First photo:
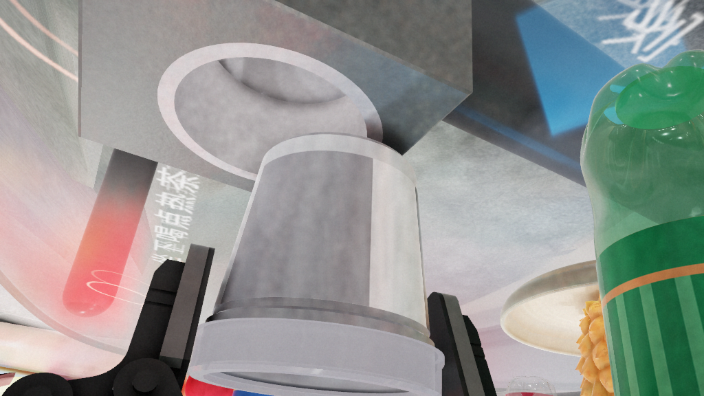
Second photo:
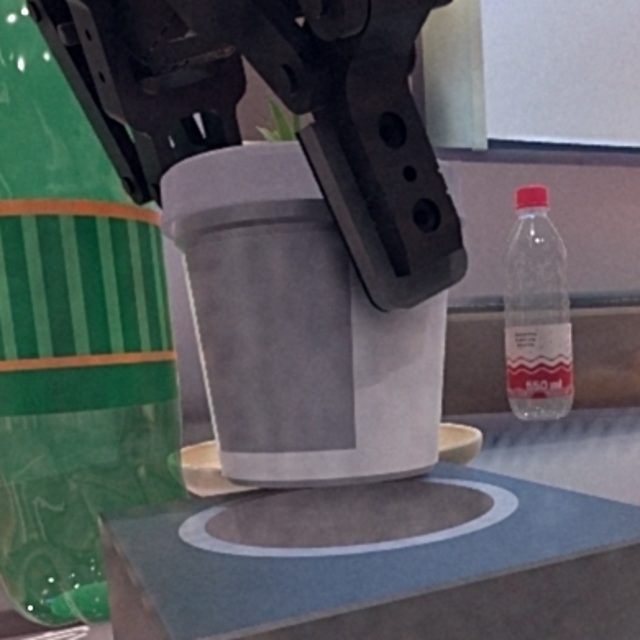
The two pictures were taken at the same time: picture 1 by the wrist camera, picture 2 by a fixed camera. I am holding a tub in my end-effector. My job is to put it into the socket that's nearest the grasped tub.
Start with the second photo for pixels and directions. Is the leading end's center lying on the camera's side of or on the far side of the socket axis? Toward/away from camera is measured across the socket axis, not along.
Far side

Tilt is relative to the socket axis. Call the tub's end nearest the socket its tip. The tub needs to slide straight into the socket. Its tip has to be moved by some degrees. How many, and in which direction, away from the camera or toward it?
2.8 degrees, away from the camera.

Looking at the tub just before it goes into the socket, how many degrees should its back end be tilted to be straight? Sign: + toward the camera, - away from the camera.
+2.8°

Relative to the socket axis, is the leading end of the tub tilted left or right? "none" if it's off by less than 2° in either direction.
none
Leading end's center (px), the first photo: (339, 173)
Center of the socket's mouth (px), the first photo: (271, 128)
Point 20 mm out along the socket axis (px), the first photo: (259, 182)
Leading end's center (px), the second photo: (332, 473)
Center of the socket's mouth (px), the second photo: (352, 509)
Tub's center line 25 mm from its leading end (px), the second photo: (326, 370)
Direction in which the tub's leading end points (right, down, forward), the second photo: [0.05, 1.00, 0.08]
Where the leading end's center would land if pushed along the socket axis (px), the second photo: (333, 487)
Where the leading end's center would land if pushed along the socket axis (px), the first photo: (340, 164)

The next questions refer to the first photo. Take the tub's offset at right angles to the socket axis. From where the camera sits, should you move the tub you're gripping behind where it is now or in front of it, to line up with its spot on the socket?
In front

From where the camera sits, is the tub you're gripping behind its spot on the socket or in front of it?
Behind

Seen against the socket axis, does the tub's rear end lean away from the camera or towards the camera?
Away

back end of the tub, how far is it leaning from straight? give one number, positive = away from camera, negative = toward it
+2.6°
